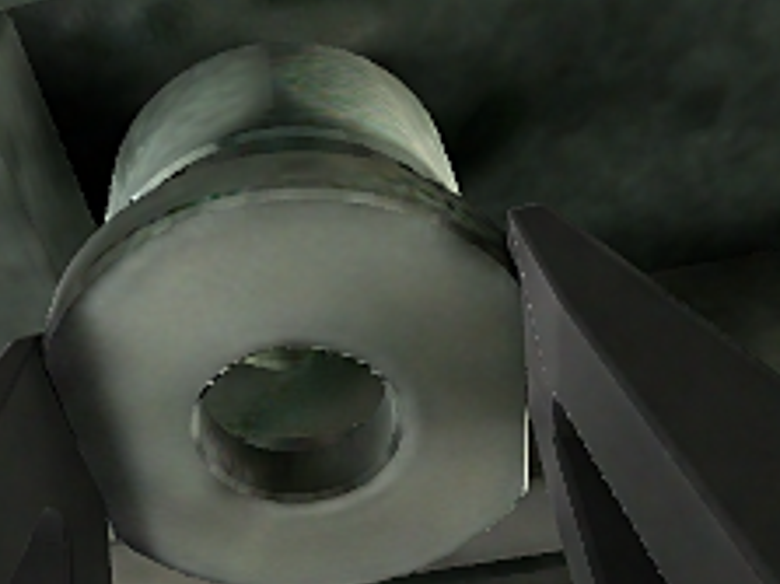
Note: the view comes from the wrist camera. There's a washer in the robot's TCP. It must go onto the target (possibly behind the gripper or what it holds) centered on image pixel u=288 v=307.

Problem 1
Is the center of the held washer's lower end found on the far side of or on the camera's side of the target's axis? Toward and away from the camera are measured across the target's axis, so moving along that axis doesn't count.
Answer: Camera's side
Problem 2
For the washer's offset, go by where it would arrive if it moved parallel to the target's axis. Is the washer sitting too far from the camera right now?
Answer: No
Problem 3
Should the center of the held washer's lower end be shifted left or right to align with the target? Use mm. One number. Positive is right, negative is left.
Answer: +0.1
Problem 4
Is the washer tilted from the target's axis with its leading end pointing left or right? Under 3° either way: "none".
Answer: none
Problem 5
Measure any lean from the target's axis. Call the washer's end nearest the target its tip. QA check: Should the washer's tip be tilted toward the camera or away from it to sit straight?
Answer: The tip should be tilted 3° toward the camera.
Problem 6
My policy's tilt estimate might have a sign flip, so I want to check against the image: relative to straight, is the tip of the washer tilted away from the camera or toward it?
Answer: The tip is tilted away from the camera.
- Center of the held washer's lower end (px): (292, 379)
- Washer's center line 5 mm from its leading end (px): (294, 414)
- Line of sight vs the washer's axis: 39°
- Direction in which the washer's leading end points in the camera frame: [0.02, -0.64, 0.77]
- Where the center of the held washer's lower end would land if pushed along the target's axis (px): (285, 292)
